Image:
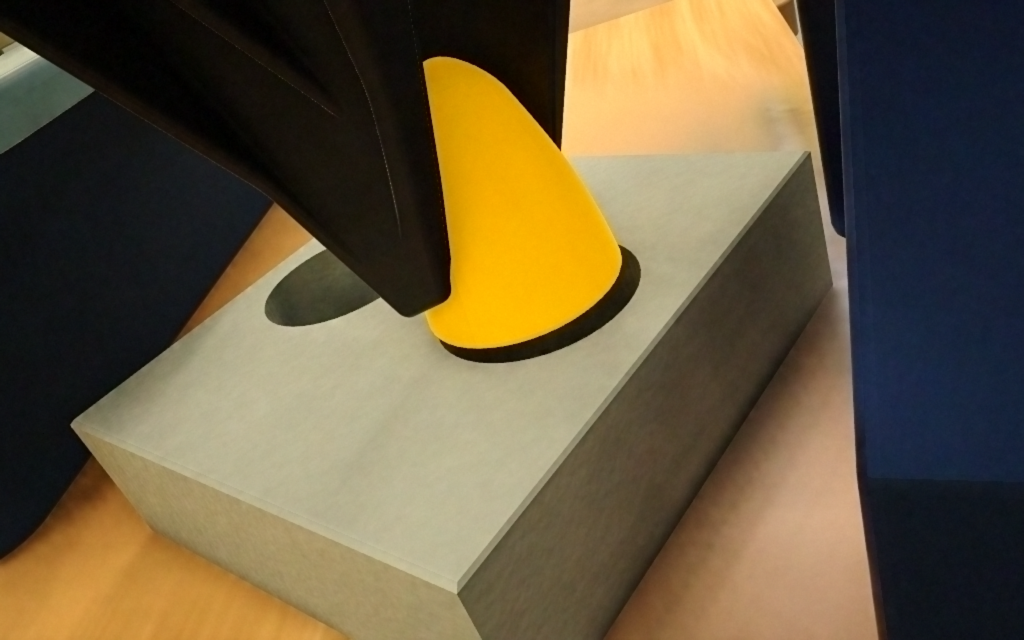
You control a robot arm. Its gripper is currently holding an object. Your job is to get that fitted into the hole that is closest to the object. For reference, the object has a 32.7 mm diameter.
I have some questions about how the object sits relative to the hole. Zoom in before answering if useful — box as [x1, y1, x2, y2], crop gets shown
[270, 0, 780, 510]
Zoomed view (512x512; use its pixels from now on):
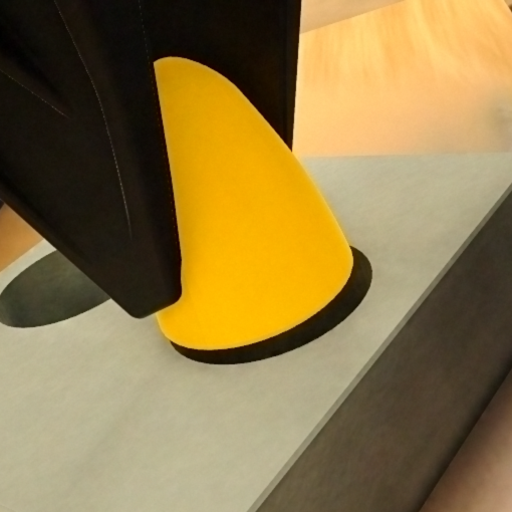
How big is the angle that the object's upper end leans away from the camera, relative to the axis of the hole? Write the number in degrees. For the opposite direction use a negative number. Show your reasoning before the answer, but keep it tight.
If it were straight, the object would be seen about 62° from end-on
It's seen about 63° from end-on
Its upper end leans 63 - 62 = 1° away from the camera, so its leading end points toward the camera
Answer: +1
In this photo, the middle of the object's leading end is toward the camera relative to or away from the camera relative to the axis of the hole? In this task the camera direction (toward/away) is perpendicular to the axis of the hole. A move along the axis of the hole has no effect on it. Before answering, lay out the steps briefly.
Leading end at (255, 290), hole at (267, 297)
Gap along the axis ≈ 1.5 mm
Pushed straight in, it lands at (258, 297)
Its miss has a component of 2.8 px away from the camera
Scale that way ≈ 3.03 px/mm
Offset = 2.8 / 3.03 = 0.9 mm
Answer: Away
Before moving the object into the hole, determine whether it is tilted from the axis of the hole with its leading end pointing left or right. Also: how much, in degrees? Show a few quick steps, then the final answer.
Leading end at (255, 290)
30 mm back along its center line: (186, 117)
If it were straight, that would be at (189, 117)
The difference has a component of 2.8 px left
At about 6.98 px/mm, that's 2.8 / 6.98 = 0.4 mm
Its upper end leans asin(0.4 / 30) = 1° that way, so its leading end points right
Answer: Right, 1 degree
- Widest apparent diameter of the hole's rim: 215 px
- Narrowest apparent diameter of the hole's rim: 105 px
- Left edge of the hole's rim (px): (168, 335)
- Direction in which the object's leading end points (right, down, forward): [0.34, 0.81, 0.48]
